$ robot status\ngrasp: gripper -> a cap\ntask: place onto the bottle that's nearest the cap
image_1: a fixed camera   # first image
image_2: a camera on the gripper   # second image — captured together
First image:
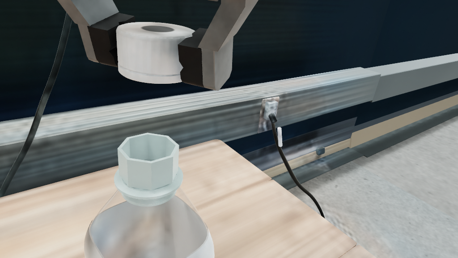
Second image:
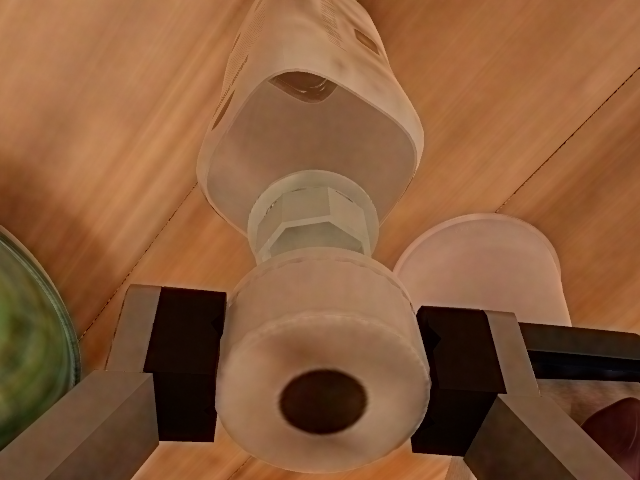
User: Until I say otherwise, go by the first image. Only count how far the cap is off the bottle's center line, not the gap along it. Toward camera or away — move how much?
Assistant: 8.1 mm toward the camera.
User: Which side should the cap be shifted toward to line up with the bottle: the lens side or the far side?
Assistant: the lens side
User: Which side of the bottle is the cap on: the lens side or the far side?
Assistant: the far side
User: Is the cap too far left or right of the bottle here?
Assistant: right
